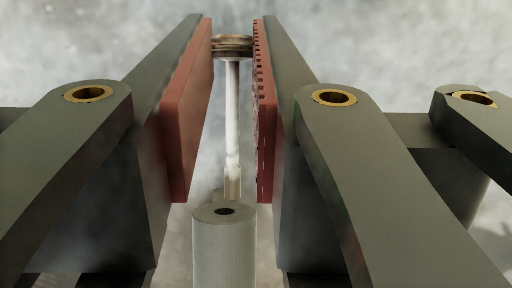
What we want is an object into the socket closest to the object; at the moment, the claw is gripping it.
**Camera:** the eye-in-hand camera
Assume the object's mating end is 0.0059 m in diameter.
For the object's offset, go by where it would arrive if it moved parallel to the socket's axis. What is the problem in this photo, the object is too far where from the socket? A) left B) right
B
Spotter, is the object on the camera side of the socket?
Yes
